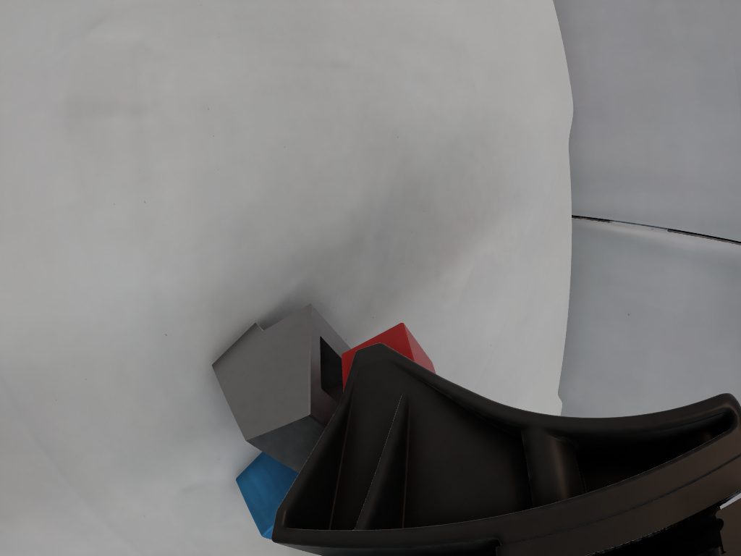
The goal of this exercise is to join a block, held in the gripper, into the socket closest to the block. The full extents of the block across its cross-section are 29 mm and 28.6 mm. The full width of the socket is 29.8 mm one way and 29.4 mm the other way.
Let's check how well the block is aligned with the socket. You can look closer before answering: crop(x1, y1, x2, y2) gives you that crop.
crop(280, 290, 480, 490)
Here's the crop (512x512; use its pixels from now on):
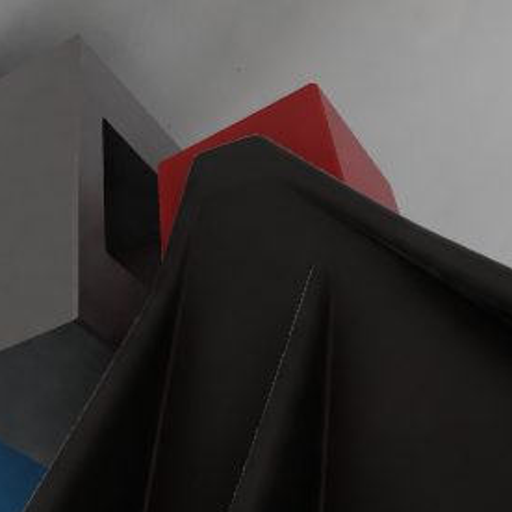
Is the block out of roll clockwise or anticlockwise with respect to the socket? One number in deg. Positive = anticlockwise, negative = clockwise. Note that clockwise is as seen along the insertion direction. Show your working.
Across its leading end, its midline runs from (202, 211) to (216, 345)
Matched to the socket, that would run from (201, 209) to (218, 347)
So it's rolled about 2° clockwise
So: -2
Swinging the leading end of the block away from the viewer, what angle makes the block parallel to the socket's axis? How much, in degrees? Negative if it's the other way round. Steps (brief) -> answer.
If it were straight, the block would be seen about 70° from end-on
It's seen about 68° from end-on
Its rear end leans 70 - 68 = 2° toward the viewer, so its leading end points away from the viewer
So: -2
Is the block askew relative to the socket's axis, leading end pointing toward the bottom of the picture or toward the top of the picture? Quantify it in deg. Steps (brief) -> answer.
Leading end at (209, 274)
20 mm back along its center line: (318, 221)
If it were straight, that would be at (319, 222)
The difference has a component of 0.7 px toward the top of the picture
At about 6.38 px/mm, that's 0.7 / 6.38 = 0.1 mm
Its rear end leans asin(0.1 / 20) = 0° that way
So: 0°
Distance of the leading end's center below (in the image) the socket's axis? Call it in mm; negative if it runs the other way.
10.0
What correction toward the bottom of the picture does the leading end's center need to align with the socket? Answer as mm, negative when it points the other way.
-10.0
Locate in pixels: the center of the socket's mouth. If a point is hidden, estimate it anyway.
(156, 230)
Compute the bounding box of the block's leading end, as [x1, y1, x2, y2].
[155, 162, 264, 385]
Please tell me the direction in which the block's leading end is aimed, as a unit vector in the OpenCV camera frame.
[-0.85, 0.50, 0.19]
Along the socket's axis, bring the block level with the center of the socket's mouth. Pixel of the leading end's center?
(186, 284)
